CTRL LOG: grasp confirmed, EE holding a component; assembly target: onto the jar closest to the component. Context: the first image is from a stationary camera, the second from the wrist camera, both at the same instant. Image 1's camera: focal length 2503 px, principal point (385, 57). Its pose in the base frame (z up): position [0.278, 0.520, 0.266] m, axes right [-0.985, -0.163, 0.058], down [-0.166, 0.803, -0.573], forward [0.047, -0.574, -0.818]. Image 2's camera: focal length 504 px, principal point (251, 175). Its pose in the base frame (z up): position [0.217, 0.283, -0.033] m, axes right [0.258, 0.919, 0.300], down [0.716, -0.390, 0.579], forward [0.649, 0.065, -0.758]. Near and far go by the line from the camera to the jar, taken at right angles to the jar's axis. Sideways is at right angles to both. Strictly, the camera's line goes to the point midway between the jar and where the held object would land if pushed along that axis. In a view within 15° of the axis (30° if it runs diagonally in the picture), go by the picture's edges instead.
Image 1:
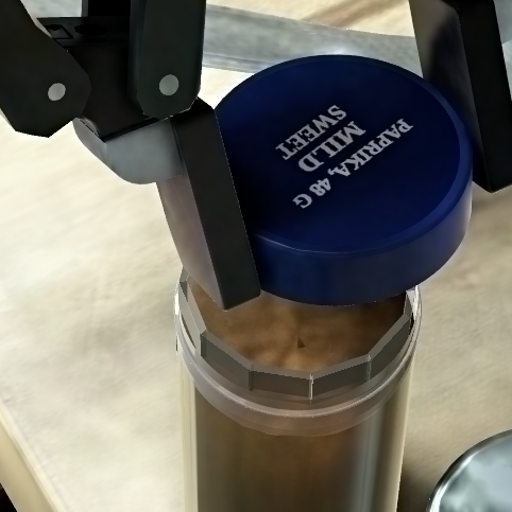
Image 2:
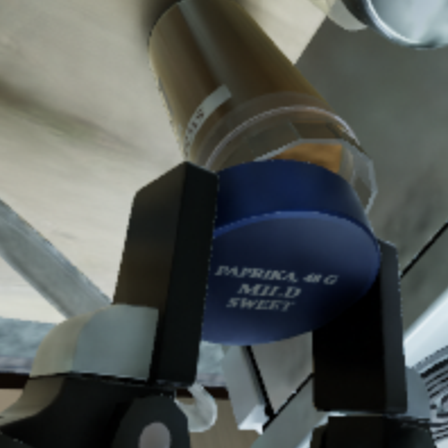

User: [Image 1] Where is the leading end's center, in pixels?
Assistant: (335, 199)
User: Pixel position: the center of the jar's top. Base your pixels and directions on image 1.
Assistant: (299, 272)
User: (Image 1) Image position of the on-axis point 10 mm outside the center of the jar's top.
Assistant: (301, 244)
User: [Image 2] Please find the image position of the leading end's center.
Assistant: (259, 238)
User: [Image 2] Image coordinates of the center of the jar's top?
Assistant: (299, 210)
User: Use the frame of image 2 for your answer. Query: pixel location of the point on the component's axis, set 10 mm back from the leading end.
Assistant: (268, 274)
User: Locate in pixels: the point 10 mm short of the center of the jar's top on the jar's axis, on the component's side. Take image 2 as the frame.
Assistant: (315, 238)
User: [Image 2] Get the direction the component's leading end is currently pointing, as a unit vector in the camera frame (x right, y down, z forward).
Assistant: [-0.17, -0.68, 0.72]
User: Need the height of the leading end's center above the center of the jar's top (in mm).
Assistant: 7 mm
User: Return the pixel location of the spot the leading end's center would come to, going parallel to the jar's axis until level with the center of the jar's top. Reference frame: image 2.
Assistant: (250, 219)
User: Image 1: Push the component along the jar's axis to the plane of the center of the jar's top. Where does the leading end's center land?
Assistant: (334, 220)
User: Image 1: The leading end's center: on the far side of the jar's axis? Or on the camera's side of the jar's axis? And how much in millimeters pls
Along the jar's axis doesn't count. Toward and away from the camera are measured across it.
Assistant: far side, 11 mm
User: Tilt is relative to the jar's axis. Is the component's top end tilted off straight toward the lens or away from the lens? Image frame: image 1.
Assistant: Away from the lens, 9.1 degrees.
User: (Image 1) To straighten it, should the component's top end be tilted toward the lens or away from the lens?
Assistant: Toward the lens, 9.1 degrees.
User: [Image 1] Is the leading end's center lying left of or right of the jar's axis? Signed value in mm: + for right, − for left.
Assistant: +5
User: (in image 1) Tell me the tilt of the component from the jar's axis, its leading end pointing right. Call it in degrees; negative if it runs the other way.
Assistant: +2.5
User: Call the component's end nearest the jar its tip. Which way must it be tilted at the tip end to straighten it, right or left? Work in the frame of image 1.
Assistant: left
